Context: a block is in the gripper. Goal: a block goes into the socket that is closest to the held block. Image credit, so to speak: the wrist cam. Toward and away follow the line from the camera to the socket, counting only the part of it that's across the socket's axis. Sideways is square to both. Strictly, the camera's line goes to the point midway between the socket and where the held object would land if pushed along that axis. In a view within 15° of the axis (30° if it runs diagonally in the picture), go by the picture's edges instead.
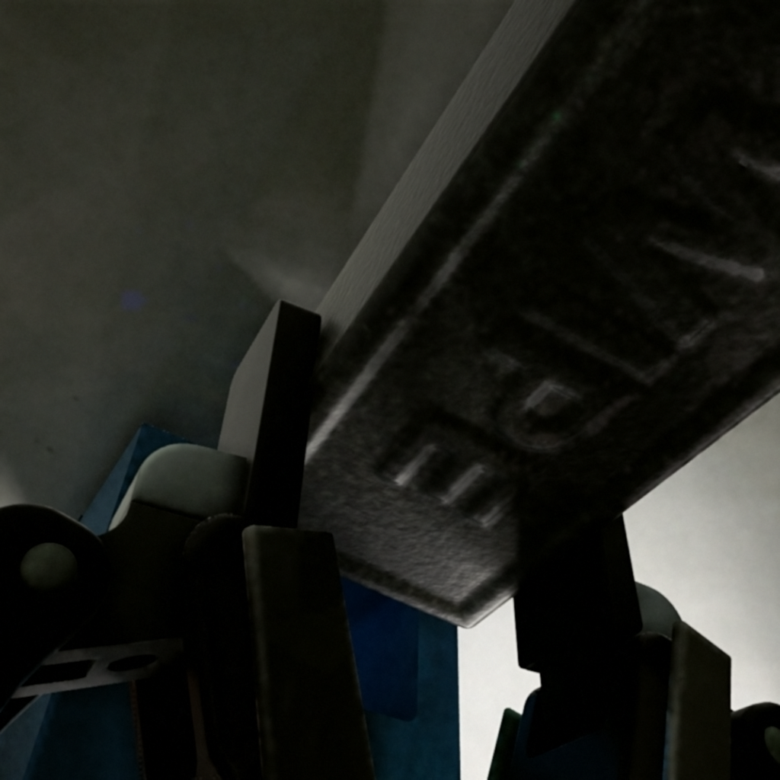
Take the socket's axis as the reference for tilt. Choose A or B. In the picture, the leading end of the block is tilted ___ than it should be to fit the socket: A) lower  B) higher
A

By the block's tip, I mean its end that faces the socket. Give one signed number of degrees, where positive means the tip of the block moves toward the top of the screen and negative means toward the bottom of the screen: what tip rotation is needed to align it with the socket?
4

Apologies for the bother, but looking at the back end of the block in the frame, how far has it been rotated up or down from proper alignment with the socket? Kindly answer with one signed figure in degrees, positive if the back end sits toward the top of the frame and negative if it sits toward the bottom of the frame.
+4°

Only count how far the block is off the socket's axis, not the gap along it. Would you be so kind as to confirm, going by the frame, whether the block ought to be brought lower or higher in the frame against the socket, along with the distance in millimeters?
Lower, 5.5 mm

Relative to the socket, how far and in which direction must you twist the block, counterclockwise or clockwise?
Twist it 6° counterclockwise.

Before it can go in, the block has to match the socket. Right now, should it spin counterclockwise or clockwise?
counterclockwise

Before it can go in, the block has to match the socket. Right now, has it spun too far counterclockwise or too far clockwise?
clockwise

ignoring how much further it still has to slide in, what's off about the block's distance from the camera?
it's too far
